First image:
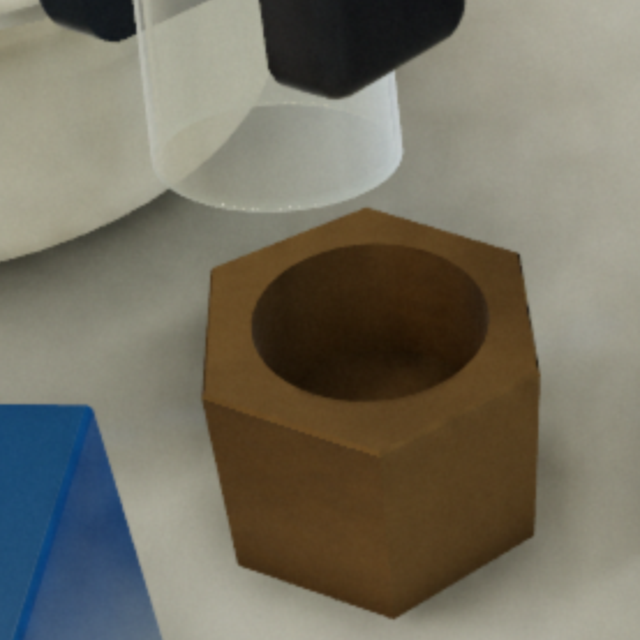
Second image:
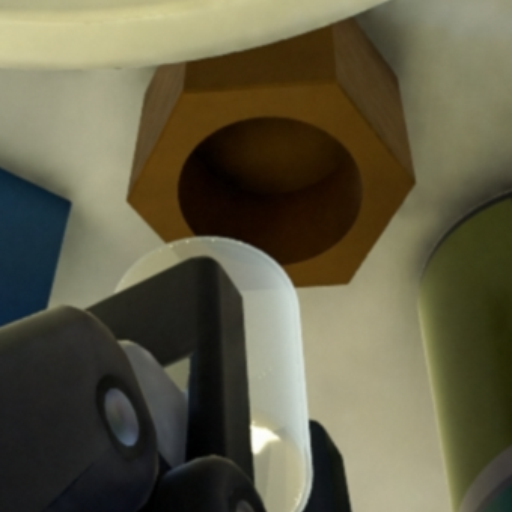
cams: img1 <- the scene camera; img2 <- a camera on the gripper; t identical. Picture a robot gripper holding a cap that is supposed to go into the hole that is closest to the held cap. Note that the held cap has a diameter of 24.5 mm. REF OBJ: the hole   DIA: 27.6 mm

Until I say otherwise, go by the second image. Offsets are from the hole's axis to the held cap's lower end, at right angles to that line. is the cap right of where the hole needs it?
no
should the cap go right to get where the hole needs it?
yes
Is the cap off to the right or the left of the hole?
It's off to the left.
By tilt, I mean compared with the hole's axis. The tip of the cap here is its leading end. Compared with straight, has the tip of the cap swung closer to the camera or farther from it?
farther
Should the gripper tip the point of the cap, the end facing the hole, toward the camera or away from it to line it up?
Toward the camera
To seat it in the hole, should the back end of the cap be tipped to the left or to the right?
left
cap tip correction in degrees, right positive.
4
